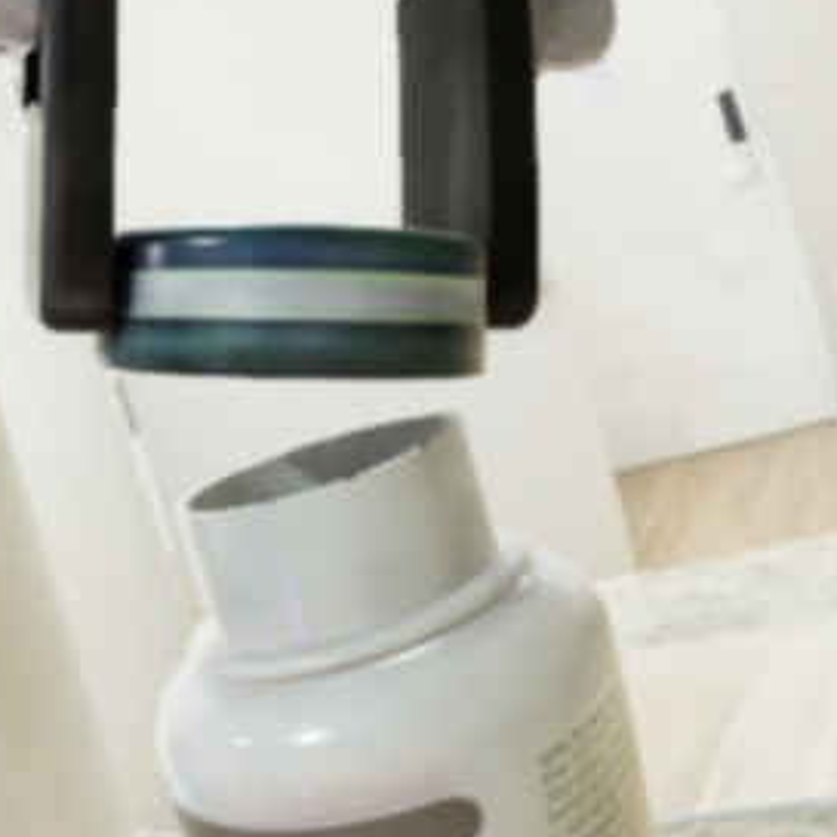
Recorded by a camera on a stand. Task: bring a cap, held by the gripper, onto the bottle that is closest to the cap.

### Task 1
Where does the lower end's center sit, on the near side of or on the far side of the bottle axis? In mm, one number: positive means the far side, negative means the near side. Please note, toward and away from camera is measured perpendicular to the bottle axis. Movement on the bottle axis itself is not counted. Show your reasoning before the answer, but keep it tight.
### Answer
Lower end at [289, 371], bottle at [317, 462]
Gap along the axis ≈ 10.1 mm
Pushed straight on, it lands at [318, 464]
Its miss has a component of 2.7 px to the near side
Scale that way ≈ 1.52 px/mm
Offset = 2.7 / 1.52 = 1.8 mm
=> -1.8
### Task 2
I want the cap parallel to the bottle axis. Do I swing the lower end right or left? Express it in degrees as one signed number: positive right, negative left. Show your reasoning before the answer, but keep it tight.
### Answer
Lower end at [289, 371]
10 mm back along its center line: [291, 273]
If it were straight, that would be at [258, 278]
The difference has a component of 32.6 px right
At about 9.72 px/mm, that's 32.6 / 9.72 = 3.4 mm
Its upper end leans asin(3.4 / 10) = 20° that way, so its lower end points left
=> 20
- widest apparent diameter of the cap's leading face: 391 px
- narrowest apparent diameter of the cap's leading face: 14 px
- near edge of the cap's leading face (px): [295, 379]
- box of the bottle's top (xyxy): [174, 411, 462, 516]
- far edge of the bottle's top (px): [311, 442]
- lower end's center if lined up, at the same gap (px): [288, 370]
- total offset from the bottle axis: 1.8 mm
